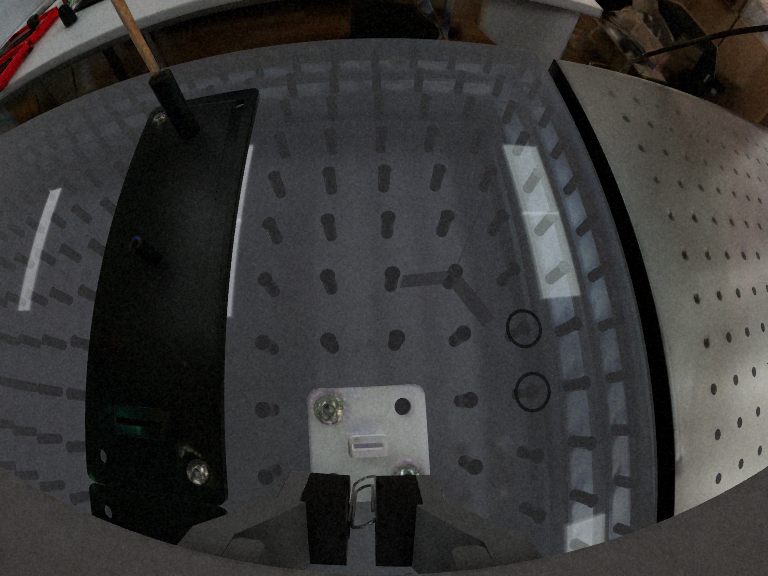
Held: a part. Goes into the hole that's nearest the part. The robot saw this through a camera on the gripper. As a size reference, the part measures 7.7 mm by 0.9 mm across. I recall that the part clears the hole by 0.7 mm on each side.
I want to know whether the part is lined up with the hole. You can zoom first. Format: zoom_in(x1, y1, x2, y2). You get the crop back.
zoom_in(320, 410, 430, 520)
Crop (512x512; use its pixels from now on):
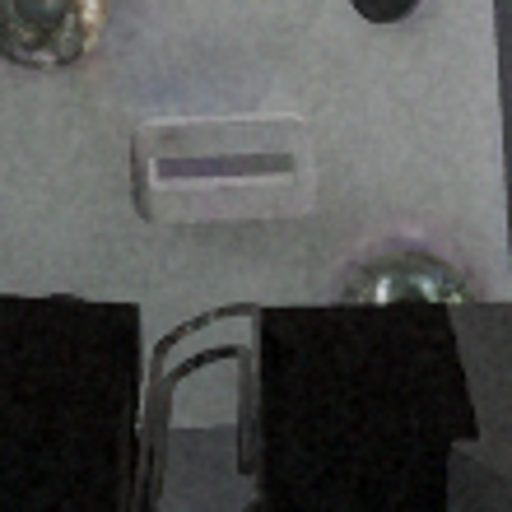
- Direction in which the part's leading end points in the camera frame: [-0.03, 0.20, 0.98]
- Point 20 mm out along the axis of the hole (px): (218, 210)
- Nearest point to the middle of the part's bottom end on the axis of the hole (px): (221, 181)
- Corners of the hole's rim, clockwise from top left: (150, 158), (293, 151), (295, 183), (152, 190)
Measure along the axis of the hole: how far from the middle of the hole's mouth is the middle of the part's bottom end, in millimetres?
Unclear from nearly end-on: probably 1 to 14 mm. A look from the side would help.
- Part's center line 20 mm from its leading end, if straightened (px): (203, 386)
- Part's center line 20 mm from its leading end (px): (202, 430)
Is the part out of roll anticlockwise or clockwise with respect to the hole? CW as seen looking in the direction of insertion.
Anticlockwise
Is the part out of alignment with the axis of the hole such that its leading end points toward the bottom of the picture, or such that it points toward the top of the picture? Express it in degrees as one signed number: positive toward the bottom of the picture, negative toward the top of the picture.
-7.4
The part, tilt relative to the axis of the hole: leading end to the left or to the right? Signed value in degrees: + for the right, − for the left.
+0.2
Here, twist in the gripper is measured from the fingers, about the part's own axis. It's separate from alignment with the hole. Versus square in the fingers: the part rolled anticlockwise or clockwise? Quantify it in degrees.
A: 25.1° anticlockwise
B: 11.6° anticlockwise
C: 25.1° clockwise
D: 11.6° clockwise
A
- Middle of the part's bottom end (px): (210, 315)
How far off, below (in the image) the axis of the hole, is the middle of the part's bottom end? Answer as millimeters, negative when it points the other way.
+9.1
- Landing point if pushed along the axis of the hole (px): (211, 298)
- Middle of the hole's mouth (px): (222, 171)
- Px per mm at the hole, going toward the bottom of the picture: 14.2
